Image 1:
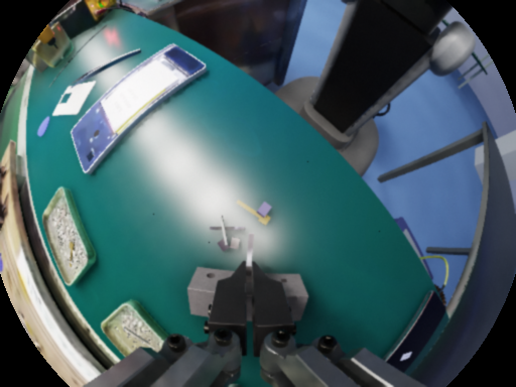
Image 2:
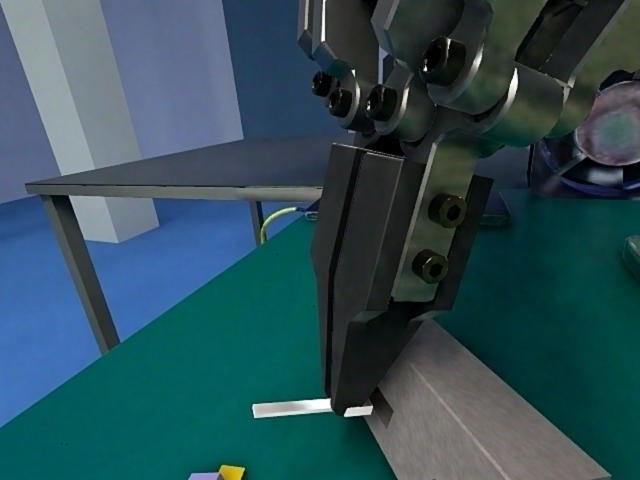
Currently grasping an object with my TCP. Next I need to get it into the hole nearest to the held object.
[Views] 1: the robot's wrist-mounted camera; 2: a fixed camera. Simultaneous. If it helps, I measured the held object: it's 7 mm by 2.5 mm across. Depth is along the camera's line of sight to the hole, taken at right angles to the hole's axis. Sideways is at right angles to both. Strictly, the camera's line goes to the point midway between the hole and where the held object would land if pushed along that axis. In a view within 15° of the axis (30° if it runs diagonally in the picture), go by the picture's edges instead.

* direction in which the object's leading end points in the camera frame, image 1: [-0.09, 0.99, 0.13]
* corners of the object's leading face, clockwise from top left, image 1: (242, 273), (253, 274), (253, 276), (242, 275)
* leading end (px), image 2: (365, 399)
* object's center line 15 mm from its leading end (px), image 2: (309, 404)
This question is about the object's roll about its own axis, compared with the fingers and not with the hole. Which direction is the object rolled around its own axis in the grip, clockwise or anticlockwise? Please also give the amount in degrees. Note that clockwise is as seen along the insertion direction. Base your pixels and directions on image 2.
0°
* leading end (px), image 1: (248, 274)
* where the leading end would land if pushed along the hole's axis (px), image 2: (383, 399)
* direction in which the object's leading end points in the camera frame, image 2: [0.93, 0.10, 0.36]
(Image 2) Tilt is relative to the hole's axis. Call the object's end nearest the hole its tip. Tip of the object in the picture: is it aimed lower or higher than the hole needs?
higher
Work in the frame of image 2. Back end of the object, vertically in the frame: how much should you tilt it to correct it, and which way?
2°, up
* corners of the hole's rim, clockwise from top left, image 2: (374, 382), (393, 411), (386, 429), (368, 399)
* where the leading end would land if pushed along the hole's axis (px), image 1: (247, 281)
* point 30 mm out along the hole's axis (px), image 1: (251, 238)
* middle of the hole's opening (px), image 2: (380, 405)
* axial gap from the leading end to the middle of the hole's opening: 5.1 mm
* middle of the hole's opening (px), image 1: (247, 279)
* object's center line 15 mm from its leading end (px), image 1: (249, 253)
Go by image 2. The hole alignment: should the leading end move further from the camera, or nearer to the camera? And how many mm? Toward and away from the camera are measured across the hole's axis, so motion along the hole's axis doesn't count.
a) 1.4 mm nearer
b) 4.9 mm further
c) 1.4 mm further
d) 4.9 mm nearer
c
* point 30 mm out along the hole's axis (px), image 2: (266, 408)
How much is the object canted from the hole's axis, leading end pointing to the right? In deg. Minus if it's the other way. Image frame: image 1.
0
